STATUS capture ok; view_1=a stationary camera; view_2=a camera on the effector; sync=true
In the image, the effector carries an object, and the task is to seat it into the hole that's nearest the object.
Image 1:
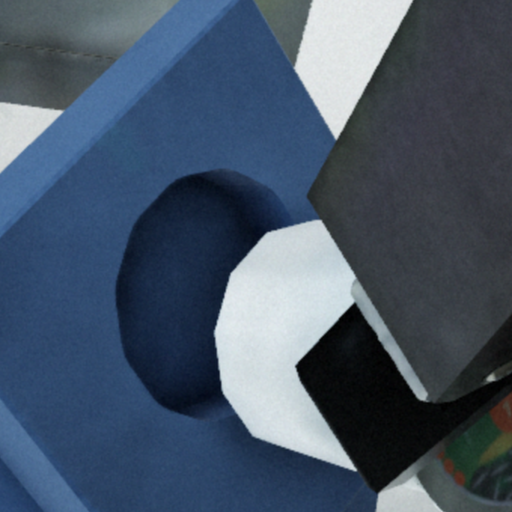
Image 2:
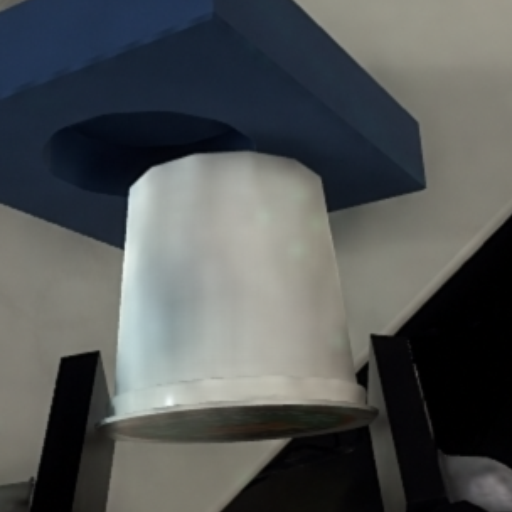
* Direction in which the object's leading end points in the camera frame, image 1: [-0.69, -0.03, 0.72]
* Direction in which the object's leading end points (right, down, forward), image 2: [-0.05, -0.94, 0.35]
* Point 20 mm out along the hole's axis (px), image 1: (304, 302)
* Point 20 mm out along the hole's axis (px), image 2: (151, 262)
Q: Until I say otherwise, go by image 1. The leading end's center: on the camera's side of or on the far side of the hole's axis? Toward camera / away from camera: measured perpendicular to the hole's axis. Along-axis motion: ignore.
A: Far side
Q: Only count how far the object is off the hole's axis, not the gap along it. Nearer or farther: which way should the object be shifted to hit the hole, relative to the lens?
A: Nearer
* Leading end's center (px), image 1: (299, 335)
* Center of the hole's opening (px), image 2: (150, 159)
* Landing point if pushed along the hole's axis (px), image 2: (225, 175)
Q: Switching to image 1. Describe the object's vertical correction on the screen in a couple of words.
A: Move it up
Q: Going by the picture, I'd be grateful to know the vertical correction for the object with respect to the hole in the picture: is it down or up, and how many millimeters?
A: Up, 5 mm
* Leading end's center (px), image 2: (226, 188)
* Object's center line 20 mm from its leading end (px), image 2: (230, 287)
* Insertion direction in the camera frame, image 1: [-0.68, -0.04, 0.73]
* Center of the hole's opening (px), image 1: (218, 295)
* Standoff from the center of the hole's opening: 3 mm
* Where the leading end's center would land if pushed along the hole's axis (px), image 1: (288, 334)
